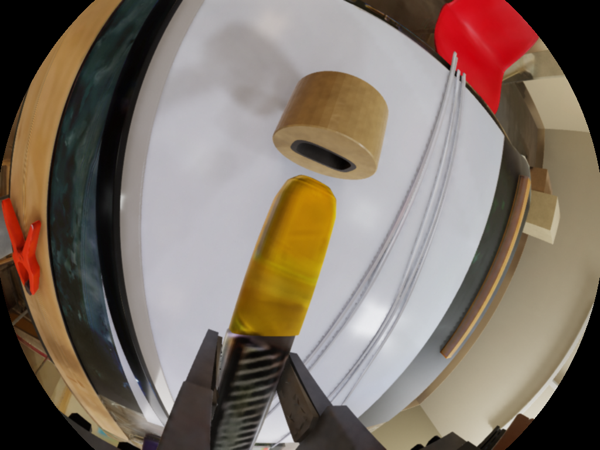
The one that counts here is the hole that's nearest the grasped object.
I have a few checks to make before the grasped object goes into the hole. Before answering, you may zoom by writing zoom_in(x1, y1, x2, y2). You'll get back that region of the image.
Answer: zoom_in(200, 100, 540, 440)
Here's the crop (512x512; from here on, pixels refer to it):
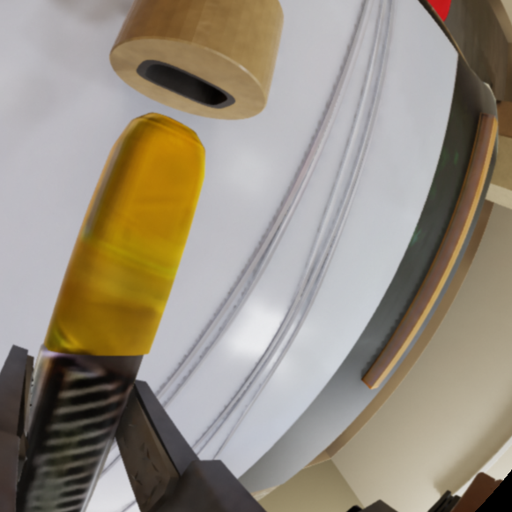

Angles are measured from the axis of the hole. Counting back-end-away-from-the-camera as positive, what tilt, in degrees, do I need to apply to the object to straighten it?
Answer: 15 degrees

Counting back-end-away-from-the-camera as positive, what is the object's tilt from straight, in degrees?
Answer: -15 degrees

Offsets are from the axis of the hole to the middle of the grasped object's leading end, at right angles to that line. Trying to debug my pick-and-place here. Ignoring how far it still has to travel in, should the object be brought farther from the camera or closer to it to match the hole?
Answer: Farther

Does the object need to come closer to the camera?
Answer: No.

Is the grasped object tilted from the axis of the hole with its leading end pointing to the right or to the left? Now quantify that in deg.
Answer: 0°

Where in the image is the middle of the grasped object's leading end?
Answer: [172, 122]

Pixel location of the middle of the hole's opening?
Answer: [185, 85]

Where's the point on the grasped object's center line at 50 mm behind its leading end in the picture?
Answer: [121, 280]

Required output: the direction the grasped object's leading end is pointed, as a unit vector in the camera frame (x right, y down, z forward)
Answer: [0.29, -0.90, 0.33]

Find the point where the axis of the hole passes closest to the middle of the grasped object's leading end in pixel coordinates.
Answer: [170, 131]

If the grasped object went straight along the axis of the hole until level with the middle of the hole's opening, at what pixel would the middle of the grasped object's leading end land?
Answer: [188, 73]

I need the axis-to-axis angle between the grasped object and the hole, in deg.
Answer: 15°
